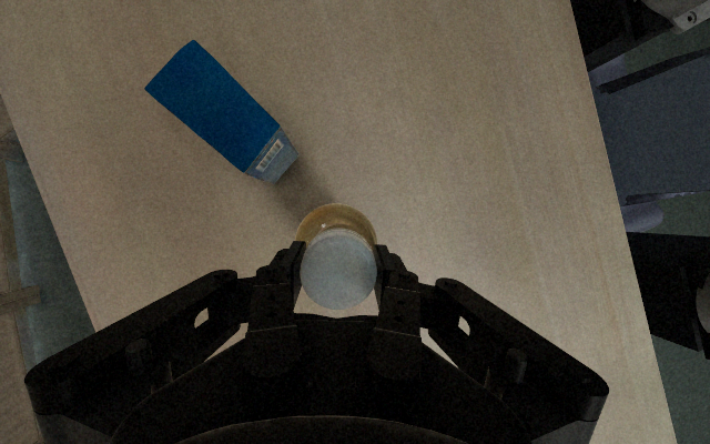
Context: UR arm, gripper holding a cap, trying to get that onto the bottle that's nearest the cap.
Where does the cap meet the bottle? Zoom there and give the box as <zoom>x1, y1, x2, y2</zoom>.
<zoom>290, 180, 410, 300</zoom>
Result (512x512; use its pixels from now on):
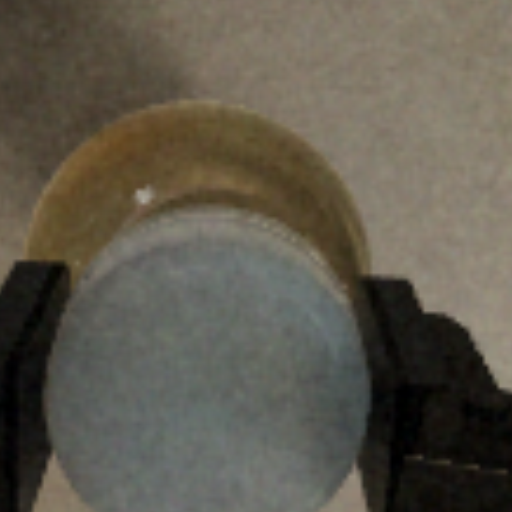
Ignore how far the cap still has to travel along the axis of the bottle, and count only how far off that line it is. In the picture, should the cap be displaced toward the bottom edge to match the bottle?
No
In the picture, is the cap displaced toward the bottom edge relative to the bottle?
Yes
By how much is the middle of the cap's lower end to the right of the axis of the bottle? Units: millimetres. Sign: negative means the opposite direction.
-1.4
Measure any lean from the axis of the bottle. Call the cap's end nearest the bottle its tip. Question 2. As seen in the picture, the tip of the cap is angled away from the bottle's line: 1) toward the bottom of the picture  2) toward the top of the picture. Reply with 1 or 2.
2
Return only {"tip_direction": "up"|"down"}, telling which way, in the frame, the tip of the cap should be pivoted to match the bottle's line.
{"tip_direction": "down"}
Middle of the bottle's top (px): [217, 315]
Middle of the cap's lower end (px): [209, 354]
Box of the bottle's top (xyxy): [91, 190, 339, 439]
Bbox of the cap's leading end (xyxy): [58, 205, 358, 497]
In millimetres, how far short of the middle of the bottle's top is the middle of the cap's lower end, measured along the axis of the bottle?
Hard to tell from nearly end-on: about 0 to 15 mm. A side view would settle it.
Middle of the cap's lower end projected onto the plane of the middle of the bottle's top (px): [207, 347]
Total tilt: 8 degrees
